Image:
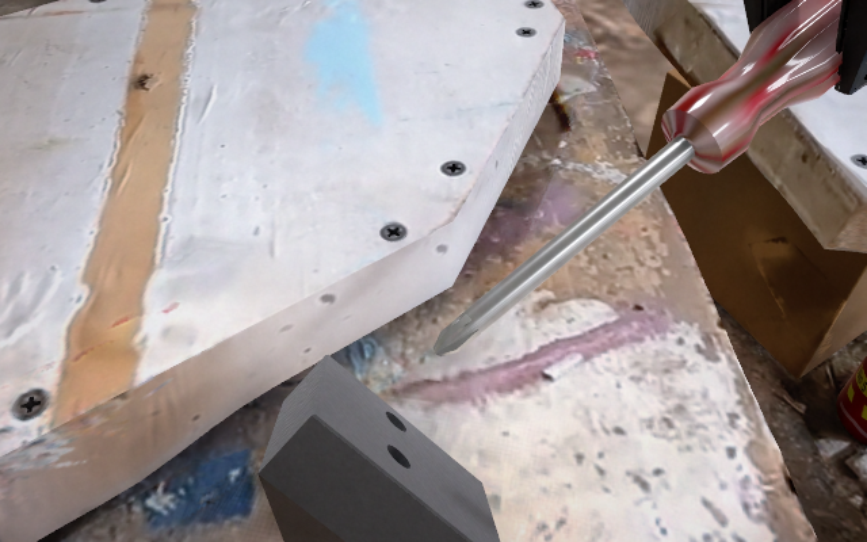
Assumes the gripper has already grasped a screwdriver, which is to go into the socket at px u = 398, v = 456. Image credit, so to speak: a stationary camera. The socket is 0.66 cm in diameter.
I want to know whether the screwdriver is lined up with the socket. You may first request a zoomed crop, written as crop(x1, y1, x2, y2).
crop(270, 250, 560, 540)
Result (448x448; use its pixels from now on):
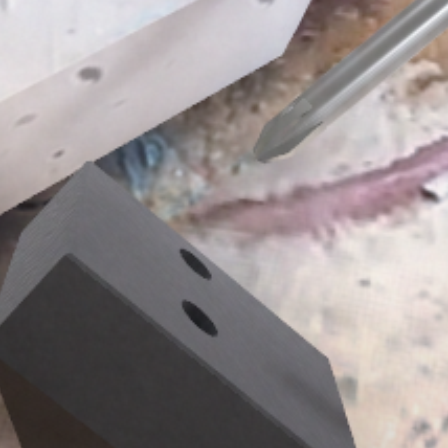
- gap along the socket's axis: 20 mm
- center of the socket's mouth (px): [199, 318]
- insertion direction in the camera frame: [-0.67, 0.73, 0.08]
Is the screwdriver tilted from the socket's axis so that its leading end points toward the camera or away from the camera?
toward
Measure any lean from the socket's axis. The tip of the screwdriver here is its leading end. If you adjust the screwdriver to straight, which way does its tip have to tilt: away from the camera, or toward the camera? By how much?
Away from the camera, 13 degrees
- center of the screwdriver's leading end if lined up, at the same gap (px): [302, 208]
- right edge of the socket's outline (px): [217, 335]
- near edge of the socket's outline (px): [194, 324]
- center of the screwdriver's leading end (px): [256, 158]
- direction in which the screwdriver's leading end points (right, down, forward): [-0.77, 0.62, -0.12]
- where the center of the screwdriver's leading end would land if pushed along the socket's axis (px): [157, 265]
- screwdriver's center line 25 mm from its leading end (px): [395, 43]
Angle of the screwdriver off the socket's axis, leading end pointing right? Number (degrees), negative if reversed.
-7
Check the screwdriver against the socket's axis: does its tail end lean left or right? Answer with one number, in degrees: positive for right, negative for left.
+7
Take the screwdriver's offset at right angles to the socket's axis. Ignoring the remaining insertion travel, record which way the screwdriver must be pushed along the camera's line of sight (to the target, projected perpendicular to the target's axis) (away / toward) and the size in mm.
Toward, 4 mm
